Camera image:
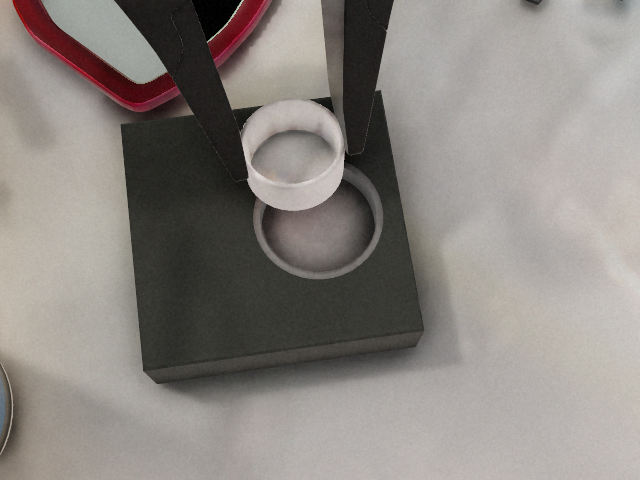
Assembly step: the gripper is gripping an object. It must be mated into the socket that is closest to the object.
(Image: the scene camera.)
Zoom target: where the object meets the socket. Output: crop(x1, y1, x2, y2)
crop(130, 10, 450, 330)
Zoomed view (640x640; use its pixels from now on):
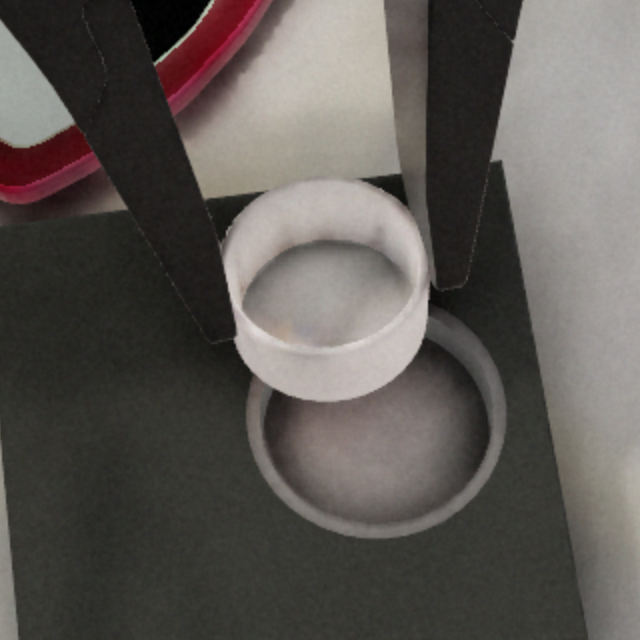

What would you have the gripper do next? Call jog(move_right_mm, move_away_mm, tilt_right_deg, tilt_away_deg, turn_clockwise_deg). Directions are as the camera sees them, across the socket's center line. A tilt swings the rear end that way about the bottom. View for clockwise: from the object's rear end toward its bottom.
jog(6.2, -11.6, 2, -10, 0)

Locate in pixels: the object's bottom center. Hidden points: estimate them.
(329, 319)

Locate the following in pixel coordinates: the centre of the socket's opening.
(376, 412)

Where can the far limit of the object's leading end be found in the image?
(327, 237)

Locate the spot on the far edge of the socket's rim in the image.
(372, 303)

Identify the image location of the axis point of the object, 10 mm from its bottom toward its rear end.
(325, 280)

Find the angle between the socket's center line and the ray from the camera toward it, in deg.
18.5

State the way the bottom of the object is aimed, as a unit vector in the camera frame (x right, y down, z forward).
[0.03, 0.45, 0.89]

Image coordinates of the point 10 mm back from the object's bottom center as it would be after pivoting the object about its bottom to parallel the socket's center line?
(327, 292)

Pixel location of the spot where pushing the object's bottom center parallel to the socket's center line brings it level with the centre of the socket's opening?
(330, 336)

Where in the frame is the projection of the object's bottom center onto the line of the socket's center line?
(376, 396)

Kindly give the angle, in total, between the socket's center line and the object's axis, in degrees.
10.0
